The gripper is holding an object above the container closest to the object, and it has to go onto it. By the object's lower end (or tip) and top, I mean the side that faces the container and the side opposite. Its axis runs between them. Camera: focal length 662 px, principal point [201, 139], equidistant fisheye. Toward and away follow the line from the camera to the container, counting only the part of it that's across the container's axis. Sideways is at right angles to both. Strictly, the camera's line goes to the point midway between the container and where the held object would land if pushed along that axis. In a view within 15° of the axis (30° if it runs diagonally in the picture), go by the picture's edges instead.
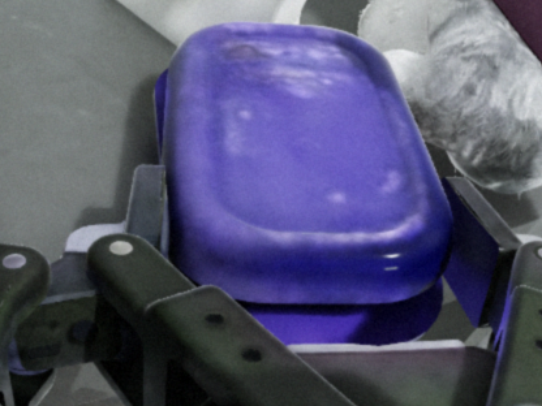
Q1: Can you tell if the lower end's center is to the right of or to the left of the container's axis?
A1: left
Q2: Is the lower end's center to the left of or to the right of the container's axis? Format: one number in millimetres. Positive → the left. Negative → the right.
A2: 2.2
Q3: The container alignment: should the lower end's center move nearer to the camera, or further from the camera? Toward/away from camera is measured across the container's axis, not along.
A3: nearer
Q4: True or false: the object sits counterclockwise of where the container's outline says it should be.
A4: False.
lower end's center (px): [295, 144]
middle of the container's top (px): [290, 176]
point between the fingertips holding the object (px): [299, 191]
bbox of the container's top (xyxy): [155, 57, 442, 346]
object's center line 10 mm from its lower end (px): [300, 114]
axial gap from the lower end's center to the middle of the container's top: 7.7 mm
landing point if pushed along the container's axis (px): [286, 164]
